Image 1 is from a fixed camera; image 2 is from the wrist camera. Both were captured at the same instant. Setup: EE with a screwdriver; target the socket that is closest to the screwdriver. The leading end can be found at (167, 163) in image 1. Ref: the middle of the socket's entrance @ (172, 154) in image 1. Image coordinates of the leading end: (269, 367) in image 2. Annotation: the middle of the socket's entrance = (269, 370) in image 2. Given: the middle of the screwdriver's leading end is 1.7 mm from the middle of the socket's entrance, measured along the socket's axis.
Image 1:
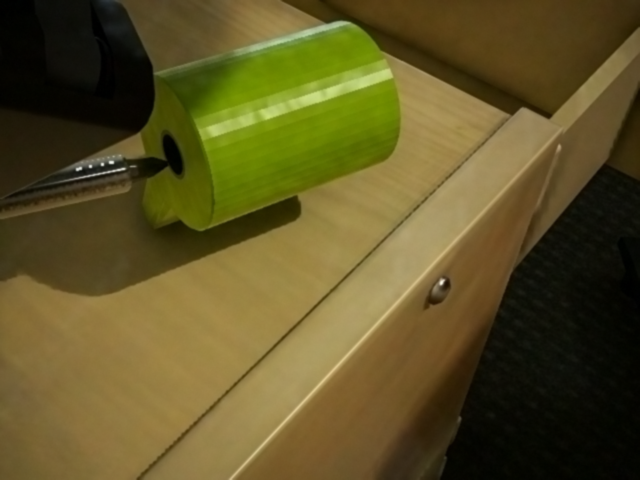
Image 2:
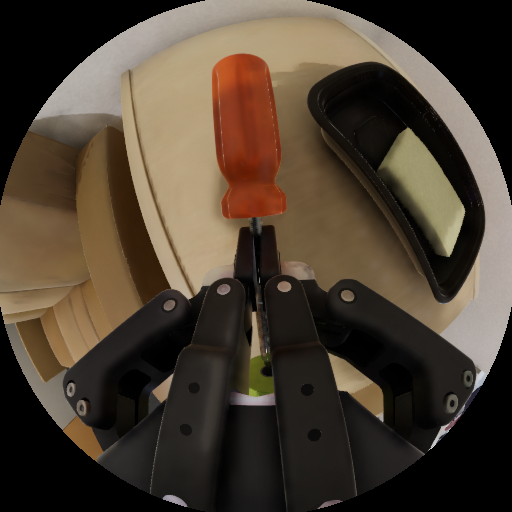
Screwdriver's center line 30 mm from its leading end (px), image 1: (56, 186)
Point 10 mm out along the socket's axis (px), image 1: (137, 166)
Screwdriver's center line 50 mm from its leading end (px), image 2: (264, 312)
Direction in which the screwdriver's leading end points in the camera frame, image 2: [0.10, 0.95, 0.29]
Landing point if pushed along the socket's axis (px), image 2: (269, 368)
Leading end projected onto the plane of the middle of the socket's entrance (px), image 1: (173, 161)
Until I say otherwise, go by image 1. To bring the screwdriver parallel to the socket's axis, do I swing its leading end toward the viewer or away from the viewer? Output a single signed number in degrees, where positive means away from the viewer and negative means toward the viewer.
-7
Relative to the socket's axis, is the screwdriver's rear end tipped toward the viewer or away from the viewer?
Toward
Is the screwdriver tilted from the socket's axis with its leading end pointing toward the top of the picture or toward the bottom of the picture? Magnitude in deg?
Down, 6°
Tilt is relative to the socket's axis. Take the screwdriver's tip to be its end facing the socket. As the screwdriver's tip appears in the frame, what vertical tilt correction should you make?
Tip tilted up
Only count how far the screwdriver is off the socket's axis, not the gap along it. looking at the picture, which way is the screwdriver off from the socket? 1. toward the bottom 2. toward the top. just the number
1
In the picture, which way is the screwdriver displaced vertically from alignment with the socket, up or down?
Down
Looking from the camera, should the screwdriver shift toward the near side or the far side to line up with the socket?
Near side
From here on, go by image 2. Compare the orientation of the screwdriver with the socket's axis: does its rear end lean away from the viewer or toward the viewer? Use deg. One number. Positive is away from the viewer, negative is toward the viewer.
-9
